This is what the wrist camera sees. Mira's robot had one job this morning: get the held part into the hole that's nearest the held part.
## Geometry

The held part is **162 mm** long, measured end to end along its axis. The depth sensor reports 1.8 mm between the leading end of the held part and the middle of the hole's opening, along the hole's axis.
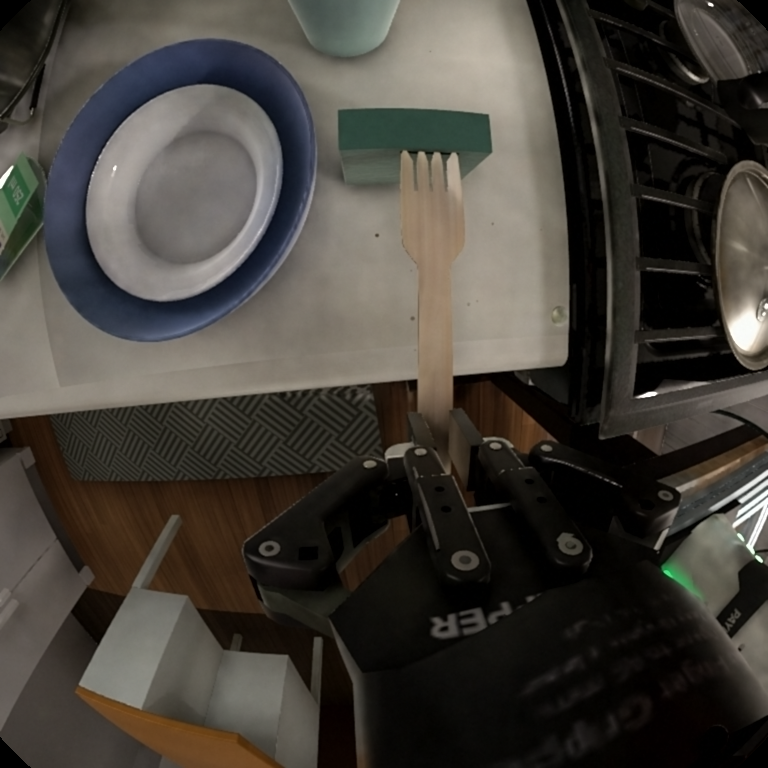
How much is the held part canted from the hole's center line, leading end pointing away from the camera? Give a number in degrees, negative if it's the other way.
3
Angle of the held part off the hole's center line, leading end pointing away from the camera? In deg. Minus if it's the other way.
3
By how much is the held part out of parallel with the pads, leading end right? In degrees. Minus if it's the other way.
0
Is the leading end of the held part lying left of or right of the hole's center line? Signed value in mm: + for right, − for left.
-0.2
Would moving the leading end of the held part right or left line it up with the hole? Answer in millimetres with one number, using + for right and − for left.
0.2
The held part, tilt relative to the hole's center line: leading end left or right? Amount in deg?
0°
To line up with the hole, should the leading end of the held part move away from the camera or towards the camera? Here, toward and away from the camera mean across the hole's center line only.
away
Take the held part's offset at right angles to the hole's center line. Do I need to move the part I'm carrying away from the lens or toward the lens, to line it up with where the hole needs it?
I need to move it away from the lens.
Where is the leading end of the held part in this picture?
(429, 152)
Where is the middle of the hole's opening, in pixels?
(429, 153)
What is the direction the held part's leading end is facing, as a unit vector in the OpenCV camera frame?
[-0.03, -0.97, -0.25]
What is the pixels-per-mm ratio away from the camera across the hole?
0.7
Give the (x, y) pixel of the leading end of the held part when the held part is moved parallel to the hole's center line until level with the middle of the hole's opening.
(429, 148)
